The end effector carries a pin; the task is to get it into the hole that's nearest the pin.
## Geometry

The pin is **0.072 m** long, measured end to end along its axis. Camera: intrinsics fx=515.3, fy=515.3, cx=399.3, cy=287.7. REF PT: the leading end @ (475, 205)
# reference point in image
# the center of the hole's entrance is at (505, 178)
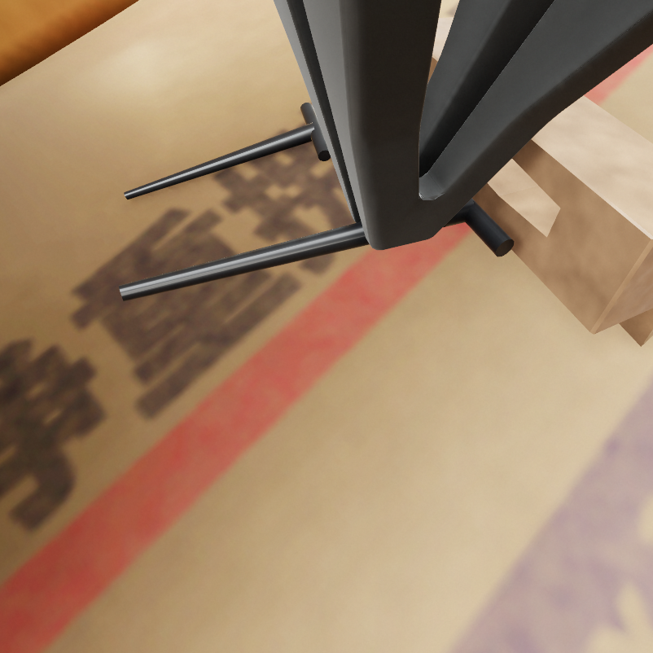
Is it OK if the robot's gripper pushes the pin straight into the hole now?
Not yet. Shift the pin 4.3 mm toward the top of the picture and 7.6 mm to the near side. Then guide it straight in.
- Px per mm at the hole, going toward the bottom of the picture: 4.8
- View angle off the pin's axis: 53°
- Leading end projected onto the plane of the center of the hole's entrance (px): (488, 202)
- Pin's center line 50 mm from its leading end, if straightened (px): (256, 262)
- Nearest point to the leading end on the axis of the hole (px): (491, 181)
